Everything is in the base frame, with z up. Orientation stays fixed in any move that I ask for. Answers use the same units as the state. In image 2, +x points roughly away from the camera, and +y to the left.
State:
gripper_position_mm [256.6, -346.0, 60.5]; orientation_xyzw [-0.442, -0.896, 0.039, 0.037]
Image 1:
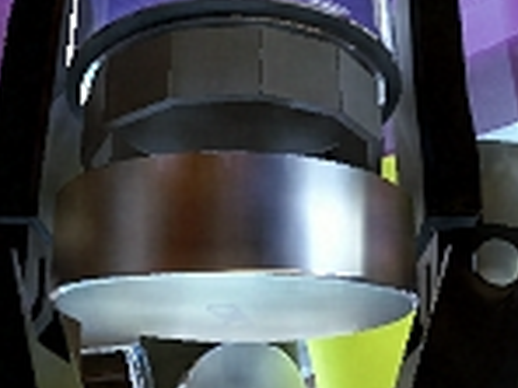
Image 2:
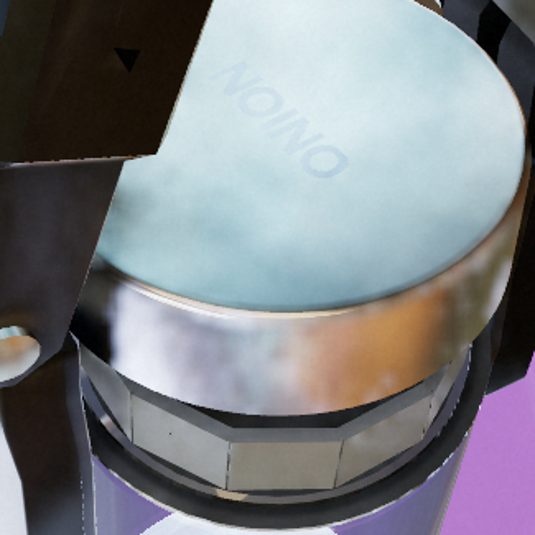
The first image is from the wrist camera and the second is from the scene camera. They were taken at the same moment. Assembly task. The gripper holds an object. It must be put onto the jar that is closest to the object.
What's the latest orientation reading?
[-0.442, -0.896, 0.039, 0.037]
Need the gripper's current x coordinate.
256.6 mm
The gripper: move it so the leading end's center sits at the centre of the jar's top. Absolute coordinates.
[255.3, -346.9, 55.6]
